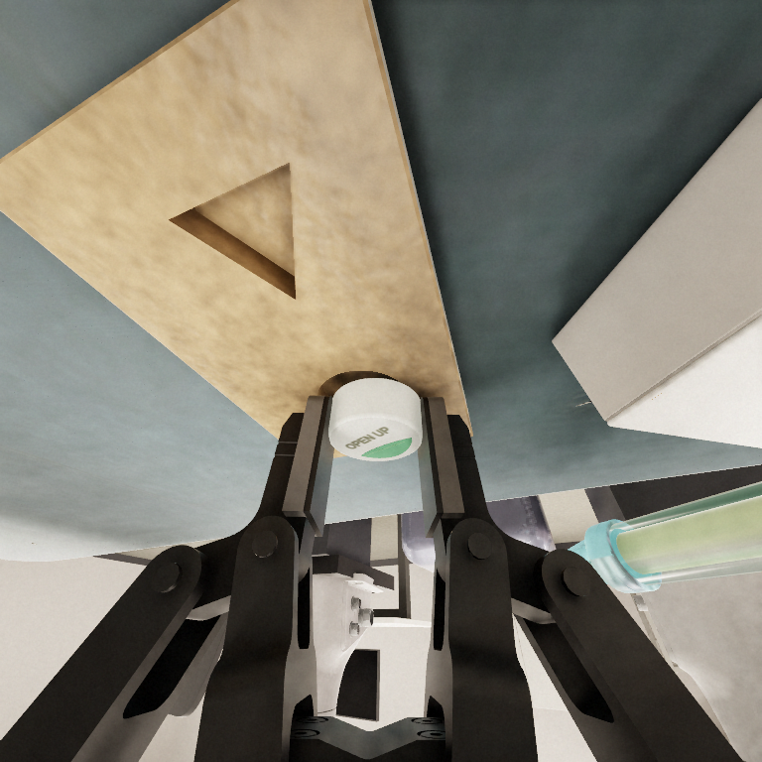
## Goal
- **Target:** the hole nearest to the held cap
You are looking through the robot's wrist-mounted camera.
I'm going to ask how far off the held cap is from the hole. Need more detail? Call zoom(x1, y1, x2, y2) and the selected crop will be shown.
zoom(270, 300, 460, 490)
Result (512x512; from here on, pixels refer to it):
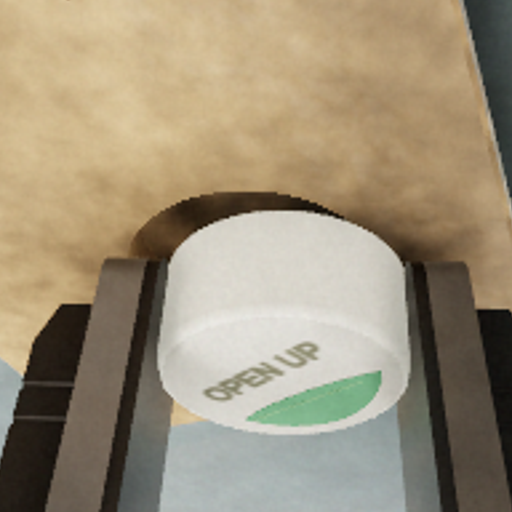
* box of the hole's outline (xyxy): [127, 191, 379, 343]
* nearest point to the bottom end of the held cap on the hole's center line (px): (252, 287)
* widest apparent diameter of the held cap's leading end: 239 px
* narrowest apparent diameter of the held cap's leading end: 137 px

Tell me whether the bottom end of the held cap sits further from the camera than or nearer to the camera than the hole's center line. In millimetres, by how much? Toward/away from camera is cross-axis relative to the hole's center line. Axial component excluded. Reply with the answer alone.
nearer, 0.7 mm
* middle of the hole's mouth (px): (253, 276)
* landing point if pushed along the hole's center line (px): (287, 274)
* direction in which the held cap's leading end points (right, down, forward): [0.02, -0.77, 0.64]
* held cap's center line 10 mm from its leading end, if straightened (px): (284, 352)
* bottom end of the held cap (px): (286, 286)
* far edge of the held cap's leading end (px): (281, 347)

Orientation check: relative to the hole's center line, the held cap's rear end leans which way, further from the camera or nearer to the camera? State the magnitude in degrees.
further, 1°
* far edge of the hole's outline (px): (251, 343)
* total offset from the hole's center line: 4.5 mm
